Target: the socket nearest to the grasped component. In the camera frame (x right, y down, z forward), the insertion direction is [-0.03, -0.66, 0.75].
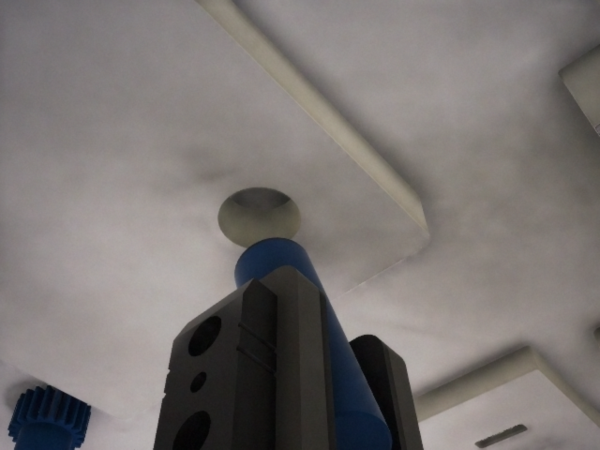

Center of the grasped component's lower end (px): (272, 270)
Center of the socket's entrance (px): (259, 220)
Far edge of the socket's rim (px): (259, 250)
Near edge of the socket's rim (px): (259, 187)
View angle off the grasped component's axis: 33 degrees
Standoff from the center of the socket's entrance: 11.1 mm
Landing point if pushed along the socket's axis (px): (272, 233)

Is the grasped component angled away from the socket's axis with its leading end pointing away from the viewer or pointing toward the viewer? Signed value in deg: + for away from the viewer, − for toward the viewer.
14

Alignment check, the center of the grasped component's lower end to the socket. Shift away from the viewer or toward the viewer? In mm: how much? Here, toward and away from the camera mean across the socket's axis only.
Toward, 3.7 mm

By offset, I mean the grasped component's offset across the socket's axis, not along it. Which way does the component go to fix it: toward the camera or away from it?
Toward the camera, 3.7 mm.
